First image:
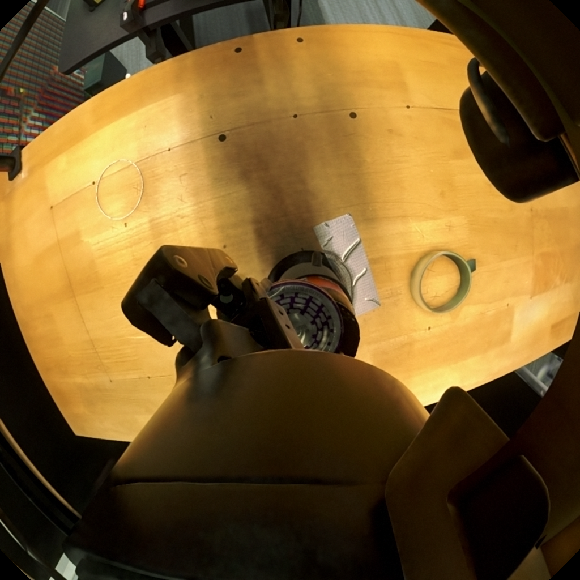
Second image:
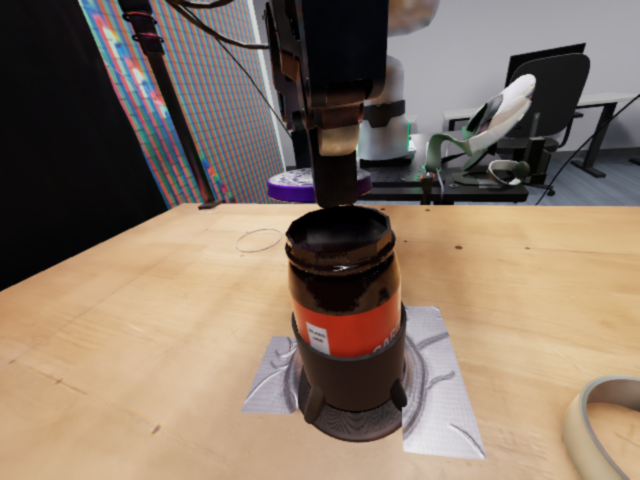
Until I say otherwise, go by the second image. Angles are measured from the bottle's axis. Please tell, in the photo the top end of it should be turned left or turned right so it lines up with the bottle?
left
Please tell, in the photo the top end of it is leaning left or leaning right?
right
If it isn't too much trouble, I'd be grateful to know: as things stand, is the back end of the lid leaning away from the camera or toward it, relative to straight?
Away
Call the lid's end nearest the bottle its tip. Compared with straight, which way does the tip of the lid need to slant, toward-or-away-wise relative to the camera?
Away from the camera
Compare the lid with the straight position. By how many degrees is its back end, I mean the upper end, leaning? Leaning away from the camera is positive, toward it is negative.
+5.3°
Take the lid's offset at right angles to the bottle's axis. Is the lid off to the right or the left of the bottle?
It's off to the left.
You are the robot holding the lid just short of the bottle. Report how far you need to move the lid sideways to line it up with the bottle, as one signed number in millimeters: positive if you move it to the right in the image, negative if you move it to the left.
+7.9 mm
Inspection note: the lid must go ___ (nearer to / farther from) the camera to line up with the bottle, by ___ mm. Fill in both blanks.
Nearer to, 27.8 mm
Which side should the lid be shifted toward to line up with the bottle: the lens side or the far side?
the lens side
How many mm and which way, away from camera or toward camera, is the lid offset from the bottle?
27.8 mm away from the camera.
